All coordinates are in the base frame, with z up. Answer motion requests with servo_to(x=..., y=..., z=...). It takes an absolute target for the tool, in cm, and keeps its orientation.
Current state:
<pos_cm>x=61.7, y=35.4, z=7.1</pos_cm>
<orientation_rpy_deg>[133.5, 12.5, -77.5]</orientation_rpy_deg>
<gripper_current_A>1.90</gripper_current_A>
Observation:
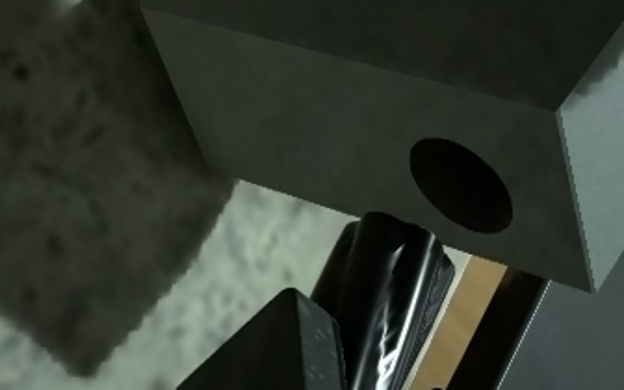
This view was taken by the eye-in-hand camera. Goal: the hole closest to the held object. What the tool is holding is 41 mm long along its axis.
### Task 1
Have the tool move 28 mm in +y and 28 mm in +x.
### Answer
servo_to(x=64.5, y=38.2, z=7.1)

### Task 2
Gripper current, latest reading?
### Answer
1.90 A
